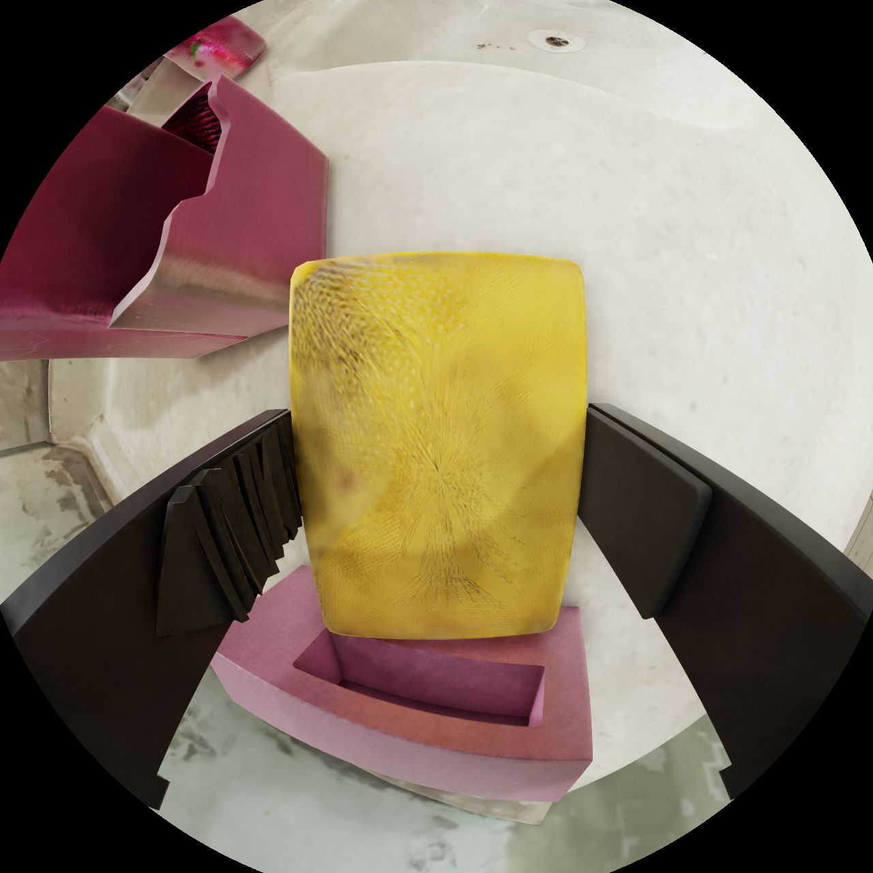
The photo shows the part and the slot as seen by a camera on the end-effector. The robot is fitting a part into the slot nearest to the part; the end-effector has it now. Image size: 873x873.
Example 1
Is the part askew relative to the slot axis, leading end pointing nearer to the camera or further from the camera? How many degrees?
Further, 1.1 deg
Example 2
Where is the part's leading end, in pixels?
(440, 618)
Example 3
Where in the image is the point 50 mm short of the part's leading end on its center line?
(439, 475)
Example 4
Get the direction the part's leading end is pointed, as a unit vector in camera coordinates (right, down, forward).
[0.01, 0.98, 0.17]
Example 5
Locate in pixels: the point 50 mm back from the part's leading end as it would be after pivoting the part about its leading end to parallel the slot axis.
(438, 474)
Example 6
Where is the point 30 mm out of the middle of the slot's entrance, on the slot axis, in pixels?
(408, 600)
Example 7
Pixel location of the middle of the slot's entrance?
(415, 676)
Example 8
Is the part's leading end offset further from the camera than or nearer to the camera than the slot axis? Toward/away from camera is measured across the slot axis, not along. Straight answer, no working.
Further
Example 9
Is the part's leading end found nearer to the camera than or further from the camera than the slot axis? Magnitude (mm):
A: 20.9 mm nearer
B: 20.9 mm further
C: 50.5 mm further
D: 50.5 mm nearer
B
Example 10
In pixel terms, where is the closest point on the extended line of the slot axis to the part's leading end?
(414, 665)
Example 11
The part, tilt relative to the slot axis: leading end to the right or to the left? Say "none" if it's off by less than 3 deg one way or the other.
none
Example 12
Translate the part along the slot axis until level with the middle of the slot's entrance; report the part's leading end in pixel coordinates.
(440, 630)
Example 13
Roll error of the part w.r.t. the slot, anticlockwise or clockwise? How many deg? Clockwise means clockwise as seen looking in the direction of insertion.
Anticlockwise, 16.2 deg
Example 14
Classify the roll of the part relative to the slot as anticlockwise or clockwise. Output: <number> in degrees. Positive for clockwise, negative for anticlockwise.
-16.2
